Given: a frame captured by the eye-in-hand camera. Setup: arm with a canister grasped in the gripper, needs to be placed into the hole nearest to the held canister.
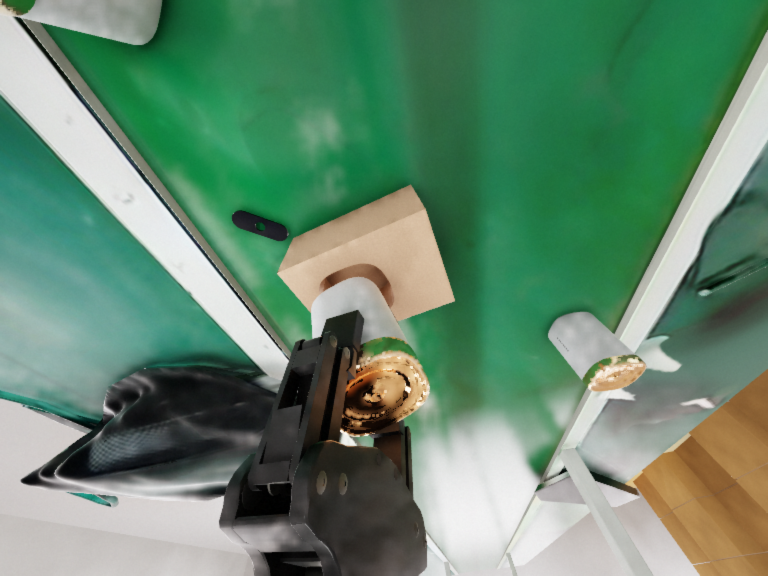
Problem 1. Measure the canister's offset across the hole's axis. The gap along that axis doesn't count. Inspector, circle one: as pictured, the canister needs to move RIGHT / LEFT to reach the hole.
Right
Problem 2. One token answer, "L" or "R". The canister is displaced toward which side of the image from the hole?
L
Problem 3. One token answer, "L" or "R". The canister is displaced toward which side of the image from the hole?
L
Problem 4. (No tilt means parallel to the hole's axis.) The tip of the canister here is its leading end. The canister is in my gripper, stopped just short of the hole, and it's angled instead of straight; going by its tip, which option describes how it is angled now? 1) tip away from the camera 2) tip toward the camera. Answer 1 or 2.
1
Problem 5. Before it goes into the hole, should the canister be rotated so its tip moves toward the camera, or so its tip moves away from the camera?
It should be rotated so its tip moves toward the camera.
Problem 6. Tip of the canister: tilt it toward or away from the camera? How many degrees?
Toward, 9°
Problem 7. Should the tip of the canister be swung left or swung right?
It should be swung right.
